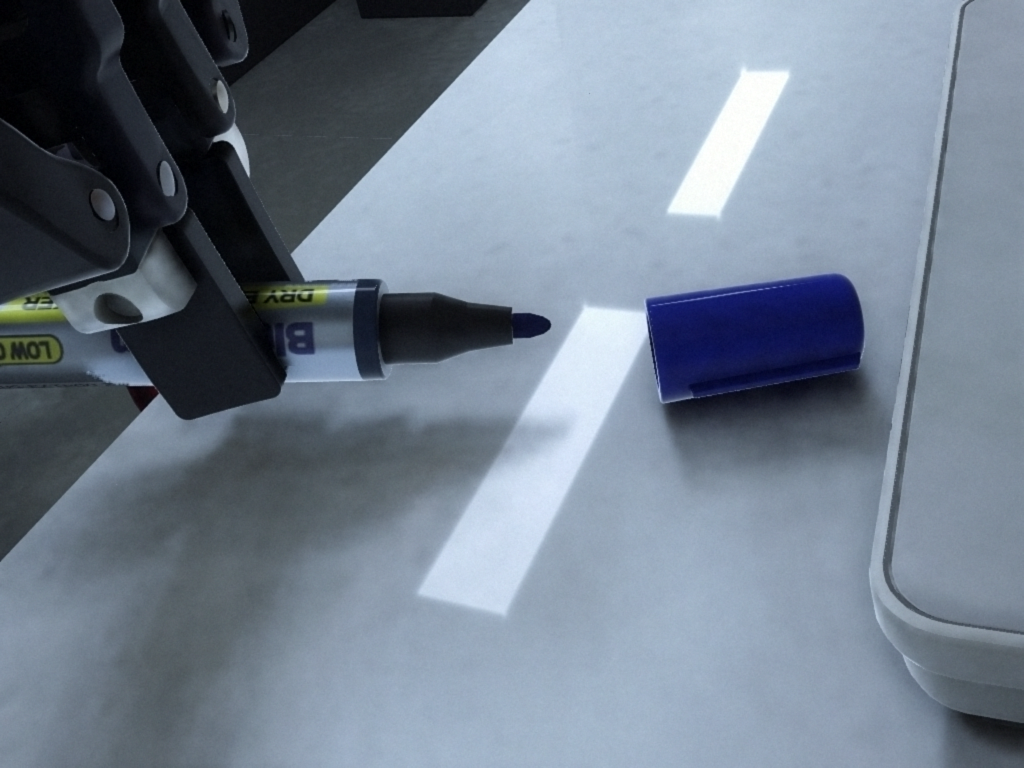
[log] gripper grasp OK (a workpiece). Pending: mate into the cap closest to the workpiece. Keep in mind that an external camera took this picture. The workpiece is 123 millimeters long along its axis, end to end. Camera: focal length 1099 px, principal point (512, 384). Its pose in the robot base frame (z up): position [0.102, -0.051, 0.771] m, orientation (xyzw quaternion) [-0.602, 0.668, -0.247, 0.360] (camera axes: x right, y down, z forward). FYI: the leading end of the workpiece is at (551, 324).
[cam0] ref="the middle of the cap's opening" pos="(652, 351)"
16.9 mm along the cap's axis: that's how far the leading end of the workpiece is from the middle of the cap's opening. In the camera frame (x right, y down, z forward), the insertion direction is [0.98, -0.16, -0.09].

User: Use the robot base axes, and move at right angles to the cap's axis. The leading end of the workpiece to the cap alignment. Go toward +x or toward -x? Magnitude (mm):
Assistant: -x, 8.8 mm
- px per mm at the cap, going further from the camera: 0.2
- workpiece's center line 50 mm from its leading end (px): (279, 331)

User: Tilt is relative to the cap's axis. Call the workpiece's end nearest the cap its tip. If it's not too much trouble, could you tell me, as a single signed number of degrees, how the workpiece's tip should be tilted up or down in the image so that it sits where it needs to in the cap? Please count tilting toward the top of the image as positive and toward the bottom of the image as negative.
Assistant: +8°

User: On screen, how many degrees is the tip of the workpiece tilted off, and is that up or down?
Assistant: 8°, down

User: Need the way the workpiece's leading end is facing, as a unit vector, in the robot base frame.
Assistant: [-0.06, -0.99, -0.12]

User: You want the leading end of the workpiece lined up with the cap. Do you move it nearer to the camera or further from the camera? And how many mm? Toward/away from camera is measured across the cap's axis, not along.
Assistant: Unclear from this view: somewhere between 19.0 mm nearer and 1.0 mm nearer. A closer look or another angle would help.
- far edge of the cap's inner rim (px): (651, 350)
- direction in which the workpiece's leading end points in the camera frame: [1.00, -0.02, -0.07]
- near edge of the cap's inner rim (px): (654, 351)

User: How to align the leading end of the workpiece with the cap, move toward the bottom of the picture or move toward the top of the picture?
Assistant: down

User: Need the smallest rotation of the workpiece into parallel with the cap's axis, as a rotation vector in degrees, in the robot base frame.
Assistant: [-7, 0, 4]
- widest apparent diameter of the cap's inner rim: 78 px
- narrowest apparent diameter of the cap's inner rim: 3 px
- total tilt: 8°
